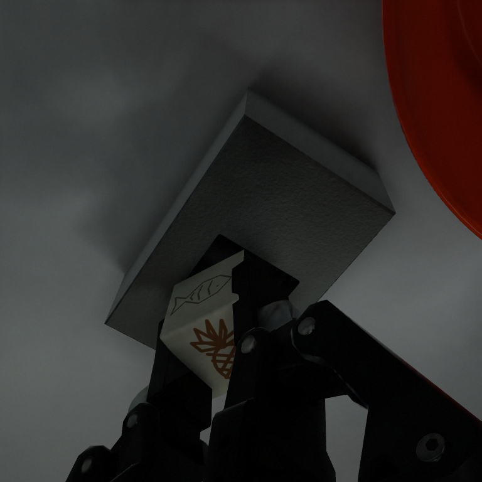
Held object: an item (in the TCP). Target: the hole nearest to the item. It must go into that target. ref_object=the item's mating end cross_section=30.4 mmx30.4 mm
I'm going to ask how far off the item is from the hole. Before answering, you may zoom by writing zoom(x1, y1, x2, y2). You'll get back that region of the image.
zoom(110, 180, 360, 430)
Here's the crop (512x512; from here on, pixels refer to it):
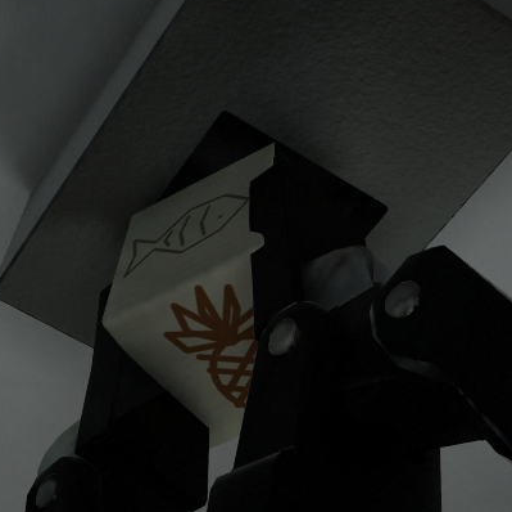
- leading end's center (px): [248, 241]
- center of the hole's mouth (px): [254, 228]
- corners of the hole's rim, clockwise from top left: [223, 108], [390, 207], [282, 335], [122, 248]
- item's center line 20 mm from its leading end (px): [239, 310]
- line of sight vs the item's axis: 34°
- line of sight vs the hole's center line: 34°
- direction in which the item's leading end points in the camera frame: [0.06, -0.47, 0.88]
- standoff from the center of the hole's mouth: 1.1 mm
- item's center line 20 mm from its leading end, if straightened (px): [240, 312]
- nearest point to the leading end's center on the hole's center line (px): [254, 231]
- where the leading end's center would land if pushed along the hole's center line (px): [248, 238]
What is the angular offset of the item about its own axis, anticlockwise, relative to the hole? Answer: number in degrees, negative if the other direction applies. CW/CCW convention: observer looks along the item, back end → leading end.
-25
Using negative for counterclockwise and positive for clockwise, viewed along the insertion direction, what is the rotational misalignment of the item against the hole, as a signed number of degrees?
+25°
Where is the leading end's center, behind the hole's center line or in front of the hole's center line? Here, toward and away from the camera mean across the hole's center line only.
behind
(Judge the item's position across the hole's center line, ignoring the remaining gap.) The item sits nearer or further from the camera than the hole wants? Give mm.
Further, 2.2 mm.
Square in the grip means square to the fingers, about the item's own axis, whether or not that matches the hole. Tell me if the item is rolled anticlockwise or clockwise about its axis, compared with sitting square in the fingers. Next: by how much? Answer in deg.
8° clockwise
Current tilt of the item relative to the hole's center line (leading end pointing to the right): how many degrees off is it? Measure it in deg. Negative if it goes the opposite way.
1
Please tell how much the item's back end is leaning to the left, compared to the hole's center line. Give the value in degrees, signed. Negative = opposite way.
1
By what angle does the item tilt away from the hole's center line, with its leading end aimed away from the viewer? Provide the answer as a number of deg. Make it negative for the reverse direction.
1
